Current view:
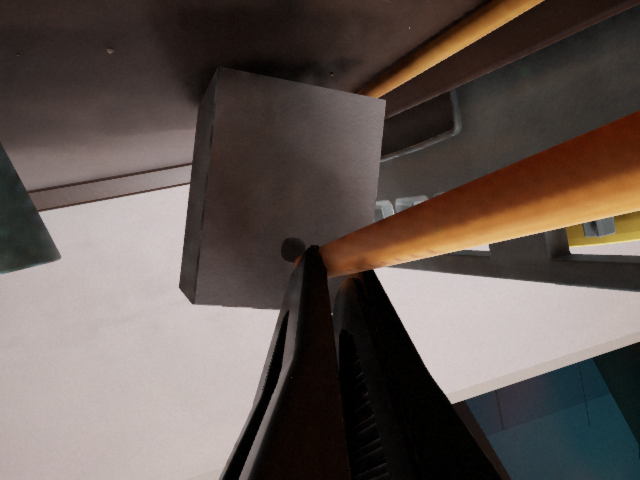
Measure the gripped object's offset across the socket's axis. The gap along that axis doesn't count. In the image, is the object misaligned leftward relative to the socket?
Yes

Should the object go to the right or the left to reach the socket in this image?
The right

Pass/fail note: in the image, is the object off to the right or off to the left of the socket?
Off to the left

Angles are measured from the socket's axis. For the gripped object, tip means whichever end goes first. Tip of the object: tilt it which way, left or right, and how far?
2° to the left

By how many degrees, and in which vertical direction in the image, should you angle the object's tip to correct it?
8° up

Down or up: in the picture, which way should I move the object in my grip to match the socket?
up
